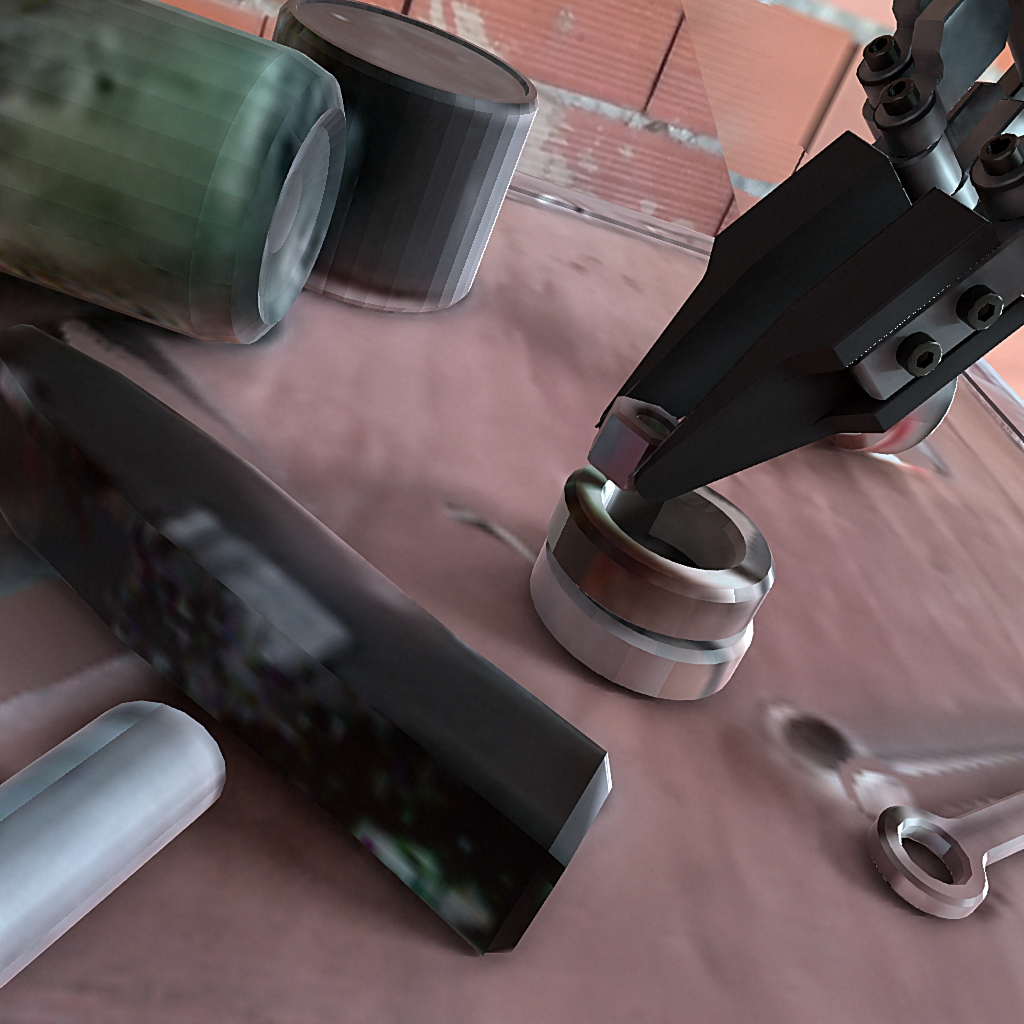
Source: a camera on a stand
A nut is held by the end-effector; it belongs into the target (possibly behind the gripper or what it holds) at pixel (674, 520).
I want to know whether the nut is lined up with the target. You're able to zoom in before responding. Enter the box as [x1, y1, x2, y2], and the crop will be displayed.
[390, 260, 860, 730]
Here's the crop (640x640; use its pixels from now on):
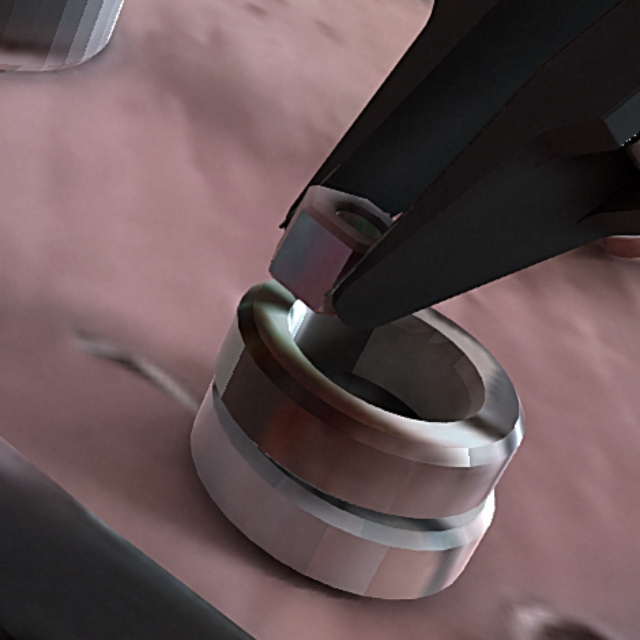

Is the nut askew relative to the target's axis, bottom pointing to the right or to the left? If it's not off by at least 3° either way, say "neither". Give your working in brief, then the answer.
Bottom at x=321, y=289
10 mm back along its center line: x=362, y=219
If it were straight, that would be at x=355, y=219
The difference has a component of 5.9 px to the right
At about 8.73 px/mm, that's 5.9 / 8.73 = 0.7 mm
Its rear end leans asin(0.7 / 10) = 4° that way, so its bottom points to the left
Answer: Left

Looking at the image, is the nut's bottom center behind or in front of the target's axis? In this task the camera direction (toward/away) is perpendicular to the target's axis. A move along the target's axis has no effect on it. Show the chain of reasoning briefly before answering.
Bottom at x=321, y=289, target at x=386, y=354
Gap along the axis ≈ 6.4 mm
Pushed straight in, it lands at x=301, y=332
Its miss has a component of 18.1 px toward the viewer
Scale that way ≈ 3.94 px/mm
Offset = 18.1 / 3.94 = 4.6 mm
Answer: In front

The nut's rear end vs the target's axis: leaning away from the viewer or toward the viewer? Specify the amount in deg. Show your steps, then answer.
Bottom at x=321, y=289
10 mm back along its center line: x=362, y=219
If it were straight, that would be at x=355, y=219
The difference has a component of 2.7 px away from the viewer
At about 3.6 px/mm, that's 2.7 / 3.6 = 0.8 mm
Its rear end leans asin(0.8 / 10) = 5° that way, so its bottom points toward the viewer
Answer: Away, 5°

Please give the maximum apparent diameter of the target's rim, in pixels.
210 px

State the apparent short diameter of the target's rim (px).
97 px

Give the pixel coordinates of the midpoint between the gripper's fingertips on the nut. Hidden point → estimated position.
x=302, y=281

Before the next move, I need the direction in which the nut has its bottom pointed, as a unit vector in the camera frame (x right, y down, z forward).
[-0.42, 0.79, 0.46]
